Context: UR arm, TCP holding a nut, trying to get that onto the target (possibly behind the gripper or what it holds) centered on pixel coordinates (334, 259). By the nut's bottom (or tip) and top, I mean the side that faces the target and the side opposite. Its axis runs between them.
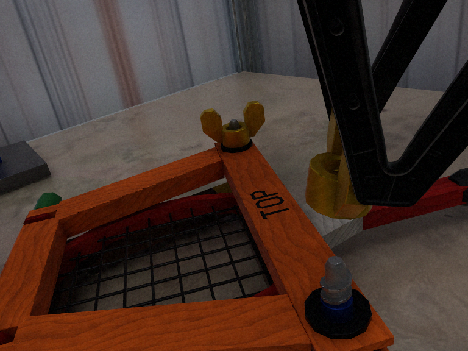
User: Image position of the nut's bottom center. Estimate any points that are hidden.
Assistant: (337, 201)
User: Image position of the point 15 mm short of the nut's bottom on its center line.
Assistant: (344, 163)
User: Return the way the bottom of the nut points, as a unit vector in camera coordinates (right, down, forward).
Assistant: [-0.03, 0.87, 0.48]
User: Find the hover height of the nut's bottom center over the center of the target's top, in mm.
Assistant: 26.3 mm
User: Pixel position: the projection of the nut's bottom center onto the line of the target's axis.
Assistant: (332, 200)
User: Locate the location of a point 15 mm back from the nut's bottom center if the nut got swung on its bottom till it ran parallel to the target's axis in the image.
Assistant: (336, 162)
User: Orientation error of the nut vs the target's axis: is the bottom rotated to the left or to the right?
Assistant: left
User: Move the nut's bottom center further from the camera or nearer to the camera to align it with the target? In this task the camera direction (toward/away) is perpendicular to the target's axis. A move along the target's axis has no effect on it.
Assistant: further
